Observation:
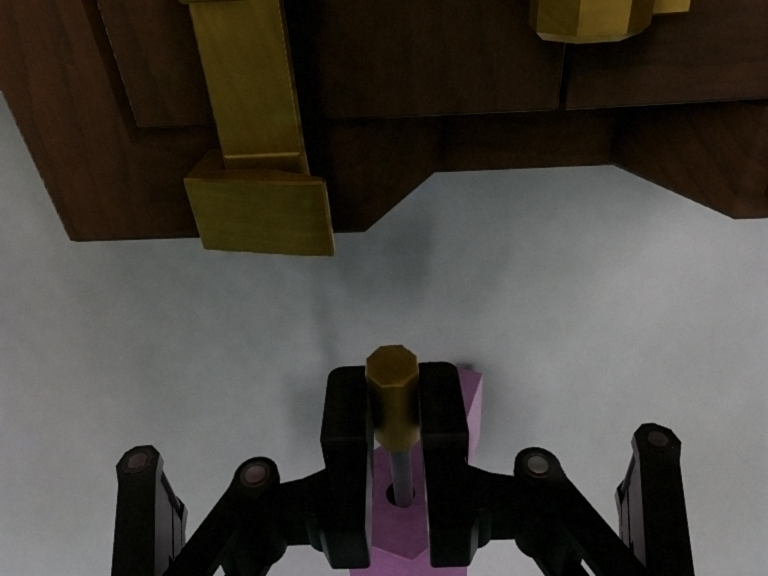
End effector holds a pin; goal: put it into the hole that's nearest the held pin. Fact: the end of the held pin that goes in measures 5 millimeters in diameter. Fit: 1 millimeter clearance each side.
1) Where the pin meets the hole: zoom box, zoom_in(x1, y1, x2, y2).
zoom_in(310, 390, 490, 570)
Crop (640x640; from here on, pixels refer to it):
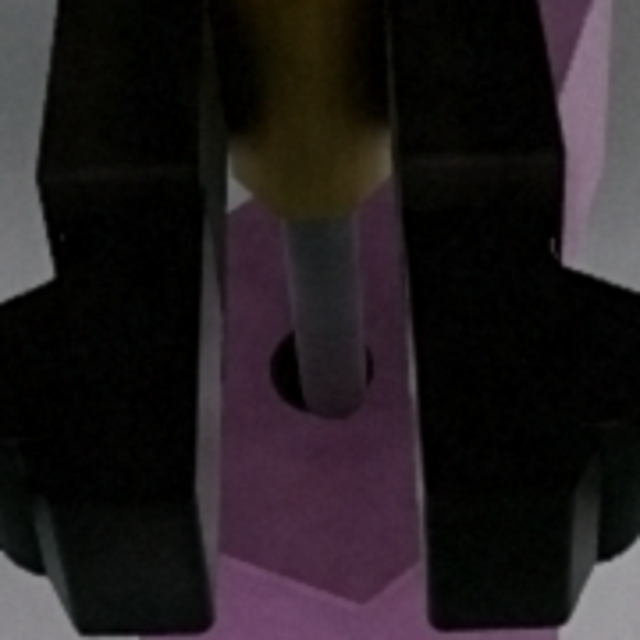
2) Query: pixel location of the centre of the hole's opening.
[321, 367]
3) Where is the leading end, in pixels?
[335, 395]
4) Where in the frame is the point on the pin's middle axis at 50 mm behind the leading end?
[303, 56]
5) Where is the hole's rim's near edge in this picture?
[324, 407]
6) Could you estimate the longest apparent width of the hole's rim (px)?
89 px
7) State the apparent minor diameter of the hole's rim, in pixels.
78 px
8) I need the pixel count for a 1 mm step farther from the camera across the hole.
11.1
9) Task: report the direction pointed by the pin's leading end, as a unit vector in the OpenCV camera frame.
[0.06, 0.68, 0.73]
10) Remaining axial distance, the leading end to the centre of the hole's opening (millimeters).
1.5 mm
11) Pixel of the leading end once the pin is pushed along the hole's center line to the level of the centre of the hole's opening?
[335, 406]
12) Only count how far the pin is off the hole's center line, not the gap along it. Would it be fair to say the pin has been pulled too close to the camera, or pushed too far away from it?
pulled
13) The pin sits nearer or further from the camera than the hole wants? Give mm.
Nearer, 3.5 mm.
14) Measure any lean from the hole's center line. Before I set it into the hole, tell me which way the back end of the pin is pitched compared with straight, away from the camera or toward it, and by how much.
Toward the camera by 12°
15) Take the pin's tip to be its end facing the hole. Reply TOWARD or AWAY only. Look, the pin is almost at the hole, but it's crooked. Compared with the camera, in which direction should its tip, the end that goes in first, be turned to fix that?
TOWARD
